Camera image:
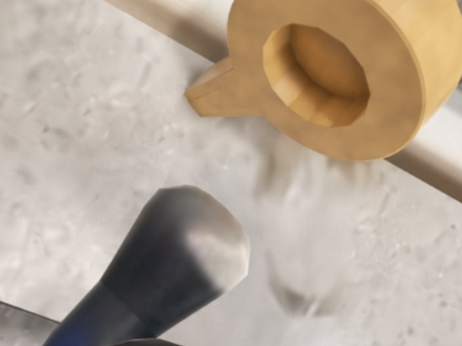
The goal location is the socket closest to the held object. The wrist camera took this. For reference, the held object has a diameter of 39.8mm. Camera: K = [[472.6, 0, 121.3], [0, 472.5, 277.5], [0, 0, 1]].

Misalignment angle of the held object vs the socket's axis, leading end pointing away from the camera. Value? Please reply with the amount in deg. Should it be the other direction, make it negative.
-2
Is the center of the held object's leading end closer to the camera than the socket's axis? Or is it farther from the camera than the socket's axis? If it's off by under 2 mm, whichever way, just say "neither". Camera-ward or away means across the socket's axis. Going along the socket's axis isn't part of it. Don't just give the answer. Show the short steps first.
Leading end at (215, 217), socket at (312, 79)
Gap along the axis ≈ 56.2 mm
Pushed straight in, it lands at (325, 98)
Its miss has a component of 5.6 px farther from the camera
Scale that way ≈ 2.0 px/mm
Offset = 5.6 / 2.0 = 2.8 mm
So: farther
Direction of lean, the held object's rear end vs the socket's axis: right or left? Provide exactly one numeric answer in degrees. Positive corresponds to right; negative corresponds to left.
-2
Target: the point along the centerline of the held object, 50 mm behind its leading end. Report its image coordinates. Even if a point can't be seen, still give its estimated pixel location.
(107, 327)
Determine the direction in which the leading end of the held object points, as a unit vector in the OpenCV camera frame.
[0.70, -0.71, 0.06]
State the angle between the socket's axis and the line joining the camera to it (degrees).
54°
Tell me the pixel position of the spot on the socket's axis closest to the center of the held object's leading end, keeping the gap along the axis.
(200, 199)
